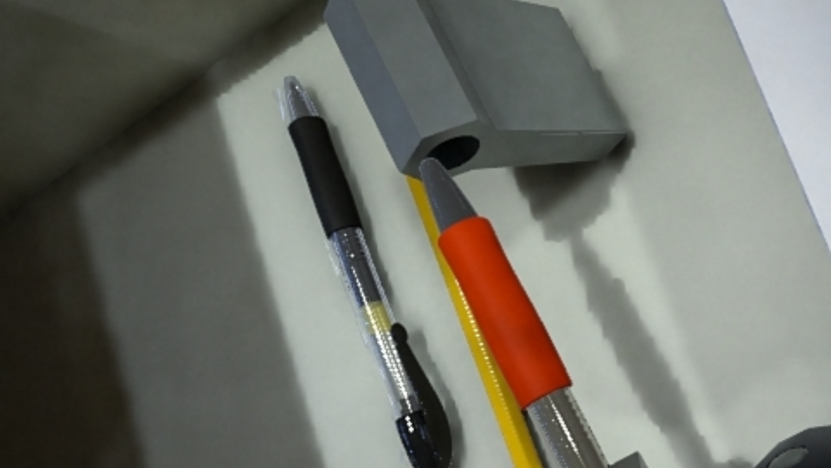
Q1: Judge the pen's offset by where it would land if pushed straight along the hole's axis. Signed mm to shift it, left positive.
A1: -5.4 mm

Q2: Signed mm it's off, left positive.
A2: 5.4 mm

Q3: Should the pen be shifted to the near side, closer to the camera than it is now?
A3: No

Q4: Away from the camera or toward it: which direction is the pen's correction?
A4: Away from the camera.
